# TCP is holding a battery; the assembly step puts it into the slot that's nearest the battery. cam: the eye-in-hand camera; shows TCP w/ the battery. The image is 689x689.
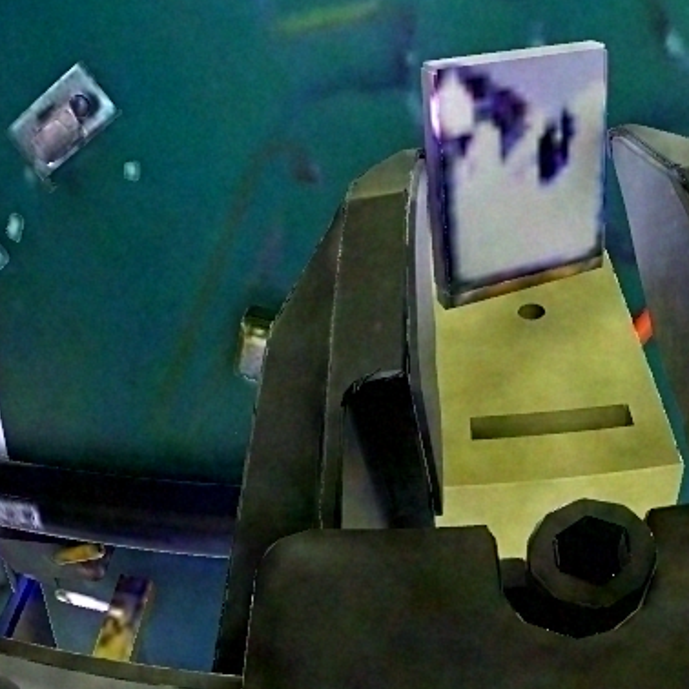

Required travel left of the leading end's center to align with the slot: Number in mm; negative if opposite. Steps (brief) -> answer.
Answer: Leading end at [522, 283], slot at [551, 422]
Gap along the axis ≈ 31.2 mm
Pushed straight in, it lands at [523, 424]
Its miss has a component of 27.6 px left
Scale that way ≈ 5.61 px/mm
Offset = 27.6 / 5.61 = 4.9 mm
Answer: -4.9

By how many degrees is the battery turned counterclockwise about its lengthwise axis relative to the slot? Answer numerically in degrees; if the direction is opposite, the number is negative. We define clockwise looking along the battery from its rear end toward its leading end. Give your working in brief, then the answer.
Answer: Across its leading end, its midline runs from [441, 305] to [596, 263]
Matched to the slot, that would run from [434, 288] to [609, 277]
So it's rolled about 23° counterclockwise
Answer: 23

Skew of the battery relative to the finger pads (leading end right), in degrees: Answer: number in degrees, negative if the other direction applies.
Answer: -1

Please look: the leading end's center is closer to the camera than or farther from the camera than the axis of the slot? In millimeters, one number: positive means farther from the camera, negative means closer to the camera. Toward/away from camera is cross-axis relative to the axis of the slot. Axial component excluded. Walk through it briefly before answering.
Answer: Leading end at [522, 283], slot at [551, 422]
Gap along the axis ≈ 31.2 mm
Pushed straight in, it lands at [523, 424]
Its miss has a component of 2.2 px closer to the camera
Scale that way ≈ 3.89 px/mm
Offset = 2.2 / 3.89 = 0.6 mm
Answer: -0.6

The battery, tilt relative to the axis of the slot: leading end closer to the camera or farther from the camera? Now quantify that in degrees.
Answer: 6° closer

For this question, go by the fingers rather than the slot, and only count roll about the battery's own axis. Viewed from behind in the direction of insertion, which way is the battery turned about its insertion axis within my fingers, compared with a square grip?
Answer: Anticlockwise

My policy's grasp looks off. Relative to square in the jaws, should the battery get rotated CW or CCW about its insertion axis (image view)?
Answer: CW

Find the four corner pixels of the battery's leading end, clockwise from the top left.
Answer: [435, 298], [589, 258], [604, 268], [447, 311]

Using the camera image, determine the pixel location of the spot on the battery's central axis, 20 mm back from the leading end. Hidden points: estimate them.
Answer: [520, 162]

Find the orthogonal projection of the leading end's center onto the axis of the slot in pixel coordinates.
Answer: [554, 281]
